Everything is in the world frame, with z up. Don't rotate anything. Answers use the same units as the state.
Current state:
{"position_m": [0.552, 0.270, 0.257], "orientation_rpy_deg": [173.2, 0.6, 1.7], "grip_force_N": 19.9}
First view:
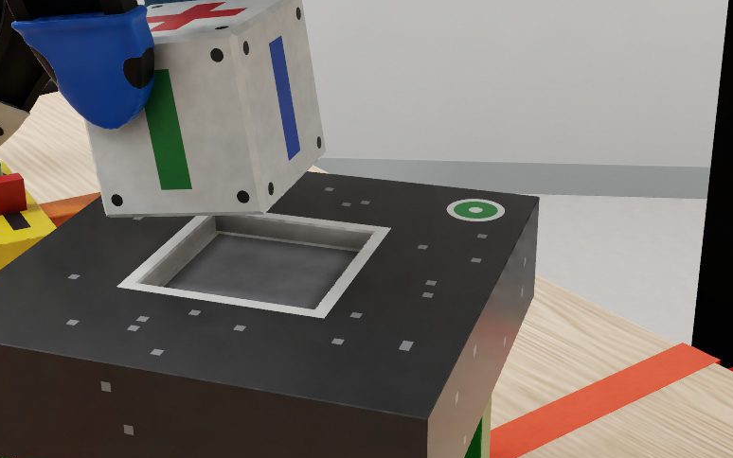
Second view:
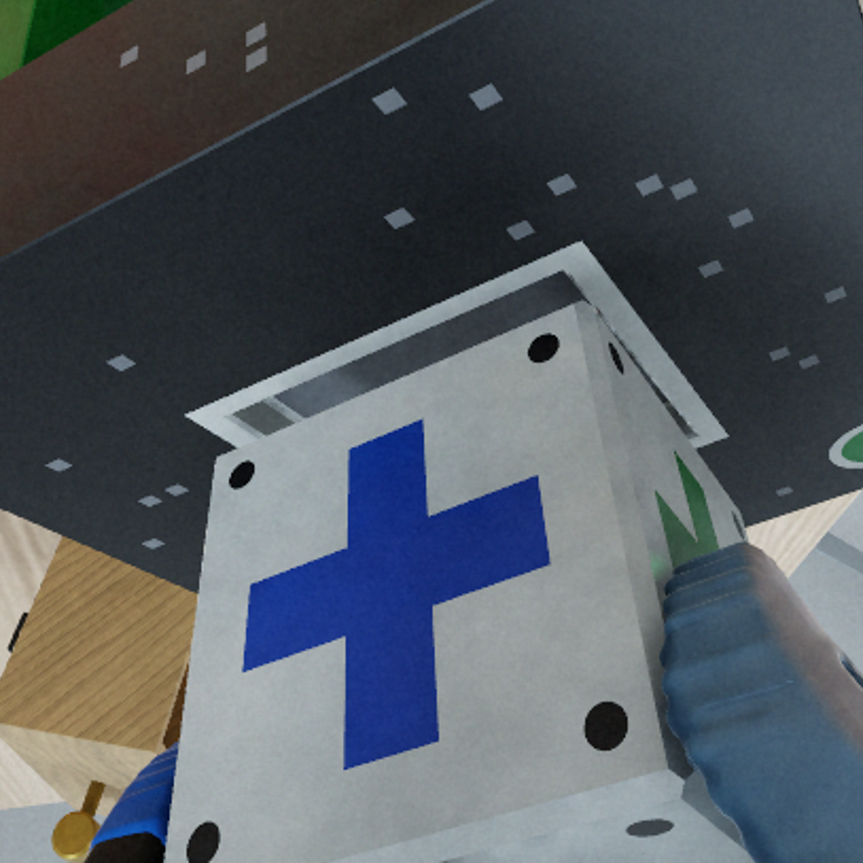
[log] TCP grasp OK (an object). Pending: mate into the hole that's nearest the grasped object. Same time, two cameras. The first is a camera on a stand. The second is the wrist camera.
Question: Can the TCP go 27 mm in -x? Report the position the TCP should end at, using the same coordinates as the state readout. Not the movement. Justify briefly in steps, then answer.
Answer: Now at [0.552, 0.270, 0.257]
Move by [-0.027, 0.000, 0.000]
x: 0.552 - 0.027 = 0.525
y: 0.270 + 0.000 = 0.270
z: 0.257 + 0.000 = 0.257
=> [0.525, 0.270, 0.257]

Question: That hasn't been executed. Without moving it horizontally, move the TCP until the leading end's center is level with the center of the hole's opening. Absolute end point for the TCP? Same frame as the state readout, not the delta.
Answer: [0.552, 0.270, 0.240]
